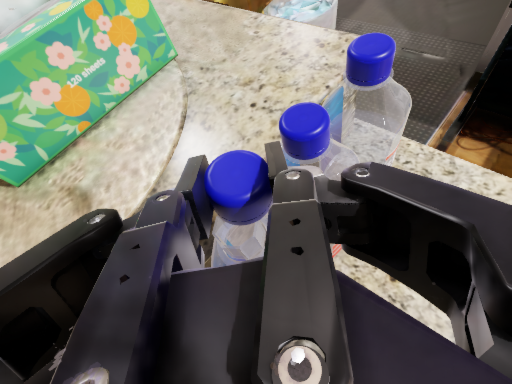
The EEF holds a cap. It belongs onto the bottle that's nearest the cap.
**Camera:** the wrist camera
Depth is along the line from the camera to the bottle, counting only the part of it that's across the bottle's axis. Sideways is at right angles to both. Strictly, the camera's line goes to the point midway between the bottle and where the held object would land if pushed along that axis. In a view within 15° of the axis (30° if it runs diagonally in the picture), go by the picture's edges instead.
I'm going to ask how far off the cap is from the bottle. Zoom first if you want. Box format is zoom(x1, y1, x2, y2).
zoom(150, 140, 300, 290)
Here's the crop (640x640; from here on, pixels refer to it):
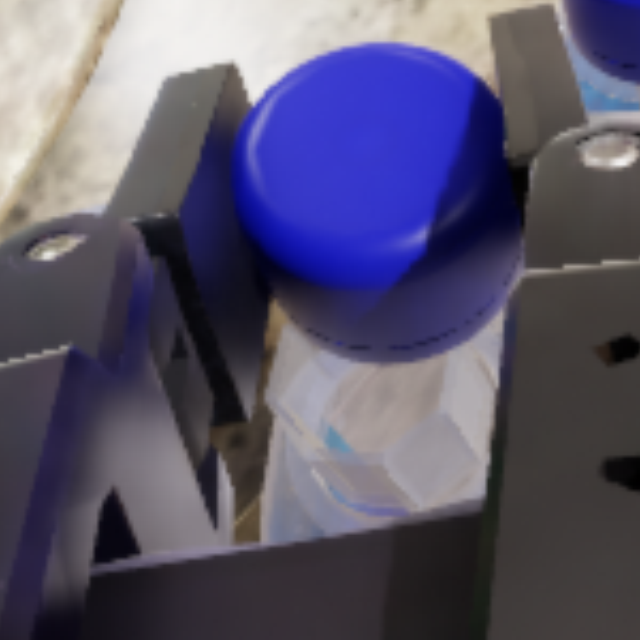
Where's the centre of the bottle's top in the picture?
[363, 368]
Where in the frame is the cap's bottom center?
[396, 247]
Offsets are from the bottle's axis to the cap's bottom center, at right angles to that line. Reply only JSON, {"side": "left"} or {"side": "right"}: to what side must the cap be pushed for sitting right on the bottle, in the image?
{"side": "left"}
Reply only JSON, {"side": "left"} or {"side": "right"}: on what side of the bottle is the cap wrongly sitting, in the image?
{"side": "right"}
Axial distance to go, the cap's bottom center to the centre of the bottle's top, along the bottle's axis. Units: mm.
7.1 mm
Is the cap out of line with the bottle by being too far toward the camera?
No
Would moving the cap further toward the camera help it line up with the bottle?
Yes
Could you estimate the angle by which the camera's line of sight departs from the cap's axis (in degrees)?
32°
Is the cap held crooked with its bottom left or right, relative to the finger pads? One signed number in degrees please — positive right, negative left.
-1
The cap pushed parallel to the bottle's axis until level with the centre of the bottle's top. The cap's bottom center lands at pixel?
[412, 276]
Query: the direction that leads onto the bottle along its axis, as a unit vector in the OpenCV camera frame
[0.23, 0.50, 0.84]
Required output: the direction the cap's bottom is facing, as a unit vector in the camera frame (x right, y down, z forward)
[0.11, 0.52, 0.85]
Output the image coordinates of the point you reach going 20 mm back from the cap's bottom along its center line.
[365, 144]
